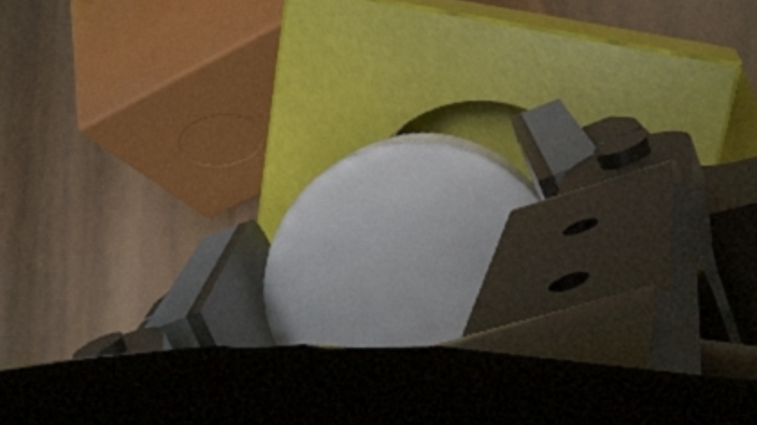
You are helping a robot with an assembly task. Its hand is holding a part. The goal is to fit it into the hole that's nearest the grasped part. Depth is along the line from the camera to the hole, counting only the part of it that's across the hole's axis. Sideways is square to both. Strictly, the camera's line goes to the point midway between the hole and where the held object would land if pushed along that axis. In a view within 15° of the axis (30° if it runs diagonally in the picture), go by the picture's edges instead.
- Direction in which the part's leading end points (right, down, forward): [0.07, -0.11, 0.99]
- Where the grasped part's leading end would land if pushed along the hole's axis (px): [467, 206]
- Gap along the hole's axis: 36 mm
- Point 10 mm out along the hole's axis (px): [472, 247]
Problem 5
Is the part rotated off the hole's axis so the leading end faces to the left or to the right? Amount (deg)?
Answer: Left, 3 degrees
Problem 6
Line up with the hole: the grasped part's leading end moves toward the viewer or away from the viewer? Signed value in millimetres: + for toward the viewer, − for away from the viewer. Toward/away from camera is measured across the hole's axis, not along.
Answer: -2
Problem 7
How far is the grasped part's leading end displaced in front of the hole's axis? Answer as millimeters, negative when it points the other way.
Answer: +2
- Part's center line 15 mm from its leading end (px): [417, 291]
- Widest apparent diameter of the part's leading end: 276 px
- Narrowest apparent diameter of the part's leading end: 270 px
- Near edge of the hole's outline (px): [550, 120]
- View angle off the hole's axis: 17 degrees
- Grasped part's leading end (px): [424, 270]
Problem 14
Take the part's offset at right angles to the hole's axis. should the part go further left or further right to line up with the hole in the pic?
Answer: further right
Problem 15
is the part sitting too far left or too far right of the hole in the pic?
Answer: too far left
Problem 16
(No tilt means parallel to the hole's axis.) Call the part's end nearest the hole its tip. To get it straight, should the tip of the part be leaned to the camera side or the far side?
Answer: Lean it 11° to the camera side.
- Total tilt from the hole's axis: 11 degrees
